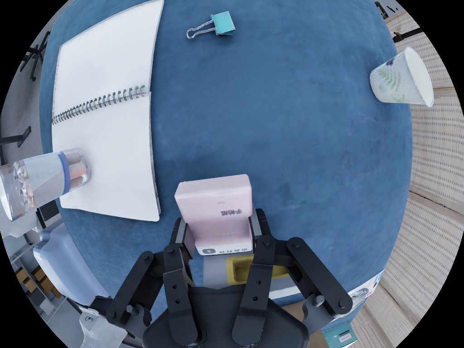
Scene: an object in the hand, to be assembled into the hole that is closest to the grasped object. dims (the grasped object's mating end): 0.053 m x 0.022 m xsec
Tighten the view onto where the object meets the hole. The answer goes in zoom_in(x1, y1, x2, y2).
zoom_in(140, 140, 320, 320)
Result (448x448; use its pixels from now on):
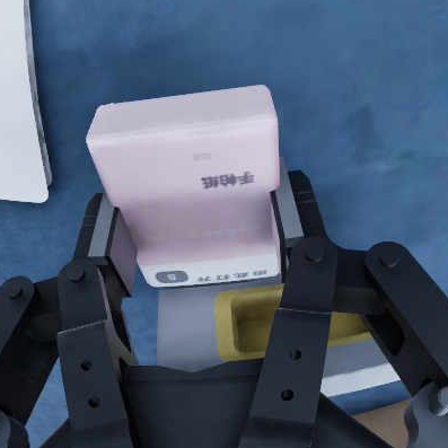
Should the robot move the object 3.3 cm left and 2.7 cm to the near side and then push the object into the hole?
No. That move goes the wrong way. Swing the object's rear end 5 degrees to the near side, pivoting on its leading end. Shift the object 3.3 cm right and 2.7 cm to the near side. Then slide it straight in.
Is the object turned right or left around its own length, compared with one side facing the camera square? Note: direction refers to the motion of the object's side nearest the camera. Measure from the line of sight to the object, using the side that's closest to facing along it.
Left
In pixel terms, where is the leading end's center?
[214, 263]
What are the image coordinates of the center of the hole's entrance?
[307, 314]
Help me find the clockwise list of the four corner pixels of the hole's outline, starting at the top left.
[229, 296], [371, 273], [387, 327], [234, 354]
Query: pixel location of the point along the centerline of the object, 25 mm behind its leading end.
[204, 224]
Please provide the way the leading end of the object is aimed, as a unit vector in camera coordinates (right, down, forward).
[0.12, 0.86, 0.49]
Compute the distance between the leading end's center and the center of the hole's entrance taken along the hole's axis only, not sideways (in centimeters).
0.1
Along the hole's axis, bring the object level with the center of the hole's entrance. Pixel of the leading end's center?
[214, 265]
